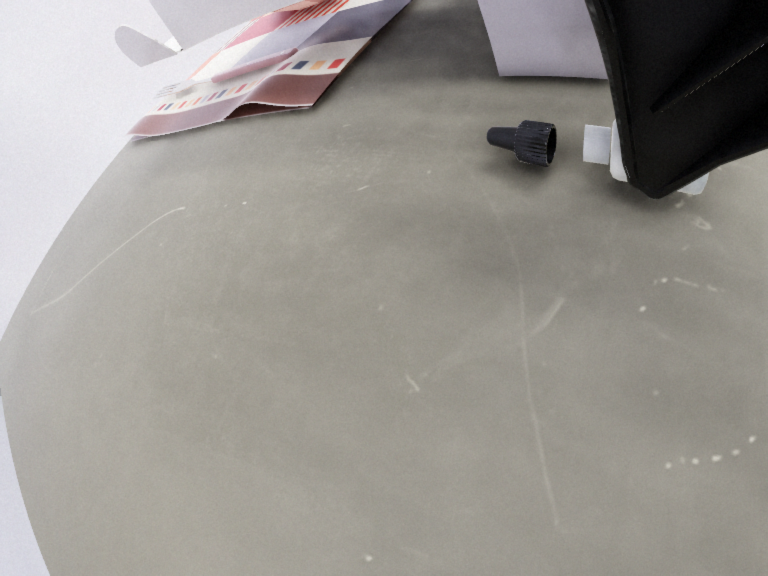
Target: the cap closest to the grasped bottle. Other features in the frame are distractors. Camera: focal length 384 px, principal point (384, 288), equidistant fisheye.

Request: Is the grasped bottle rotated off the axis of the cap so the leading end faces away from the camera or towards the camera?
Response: towards
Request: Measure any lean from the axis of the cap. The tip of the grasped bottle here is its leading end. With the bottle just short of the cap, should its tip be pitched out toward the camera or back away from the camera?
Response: Back away from the camera
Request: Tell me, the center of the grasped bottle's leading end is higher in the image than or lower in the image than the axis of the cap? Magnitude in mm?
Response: higher, 3.1 mm
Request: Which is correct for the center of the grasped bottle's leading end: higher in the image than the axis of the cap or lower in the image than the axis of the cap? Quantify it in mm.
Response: higher, 3.1 mm
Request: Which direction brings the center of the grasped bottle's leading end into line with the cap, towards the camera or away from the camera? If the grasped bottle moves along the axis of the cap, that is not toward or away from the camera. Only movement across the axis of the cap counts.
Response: away
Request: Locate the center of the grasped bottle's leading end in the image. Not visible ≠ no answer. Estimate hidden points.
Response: (584, 142)
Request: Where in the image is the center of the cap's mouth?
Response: (551, 145)
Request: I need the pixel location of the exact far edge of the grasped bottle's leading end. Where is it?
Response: (585, 143)
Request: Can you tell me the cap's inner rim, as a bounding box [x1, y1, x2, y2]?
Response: [546, 127, 556, 163]
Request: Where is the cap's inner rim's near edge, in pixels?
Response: (547, 145)
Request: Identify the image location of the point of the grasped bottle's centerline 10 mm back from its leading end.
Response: (615, 147)
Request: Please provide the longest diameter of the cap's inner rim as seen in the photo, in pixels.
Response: 36 px
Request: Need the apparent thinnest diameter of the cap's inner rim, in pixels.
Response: 9 px
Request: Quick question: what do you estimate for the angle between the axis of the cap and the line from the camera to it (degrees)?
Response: 76°
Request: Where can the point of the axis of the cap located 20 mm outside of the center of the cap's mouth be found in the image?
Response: (607, 157)
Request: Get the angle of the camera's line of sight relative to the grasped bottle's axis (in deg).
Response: 87°
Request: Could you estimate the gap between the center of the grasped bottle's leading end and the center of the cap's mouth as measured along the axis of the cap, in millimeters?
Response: 12.5 mm
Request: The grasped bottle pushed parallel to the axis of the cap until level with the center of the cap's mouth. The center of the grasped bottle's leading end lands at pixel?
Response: (547, 135)
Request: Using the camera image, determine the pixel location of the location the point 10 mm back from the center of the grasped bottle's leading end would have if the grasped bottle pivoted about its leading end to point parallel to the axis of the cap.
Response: (614, 149)
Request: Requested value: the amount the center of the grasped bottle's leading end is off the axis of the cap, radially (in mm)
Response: 7.6 mm
